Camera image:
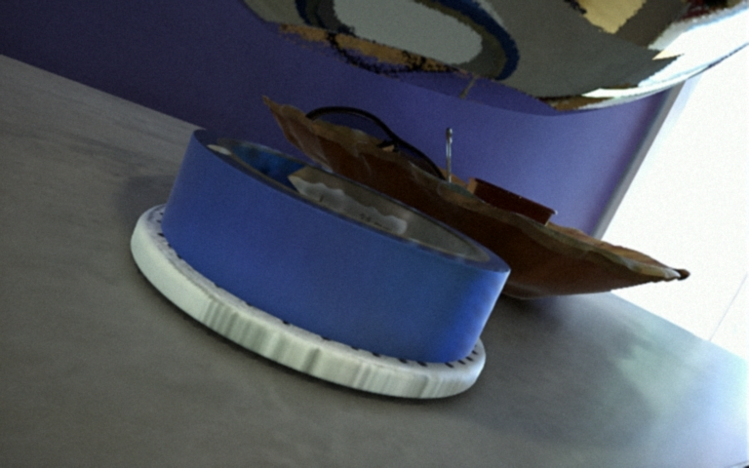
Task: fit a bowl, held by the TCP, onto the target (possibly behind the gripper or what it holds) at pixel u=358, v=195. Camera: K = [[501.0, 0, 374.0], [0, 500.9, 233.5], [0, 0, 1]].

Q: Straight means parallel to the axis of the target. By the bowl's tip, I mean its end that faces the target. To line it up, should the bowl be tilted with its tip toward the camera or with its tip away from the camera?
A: Tilt it 4° with its tip toward the camera.

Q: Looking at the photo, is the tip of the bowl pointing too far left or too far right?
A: It's pointing too far right.

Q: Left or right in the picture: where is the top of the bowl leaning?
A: Left

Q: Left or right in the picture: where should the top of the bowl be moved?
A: Right
